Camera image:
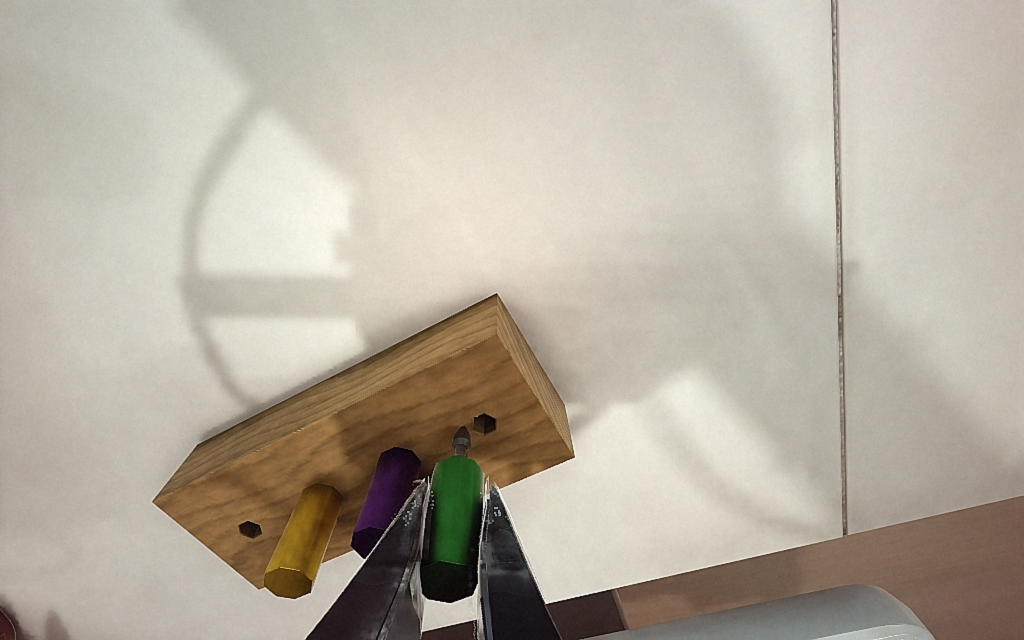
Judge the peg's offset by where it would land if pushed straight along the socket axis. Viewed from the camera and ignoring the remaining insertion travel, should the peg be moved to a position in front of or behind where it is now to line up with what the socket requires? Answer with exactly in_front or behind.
behind
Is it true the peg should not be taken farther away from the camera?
No
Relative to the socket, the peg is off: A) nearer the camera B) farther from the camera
A
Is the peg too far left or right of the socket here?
left
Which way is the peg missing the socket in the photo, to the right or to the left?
It's missing it to the left.
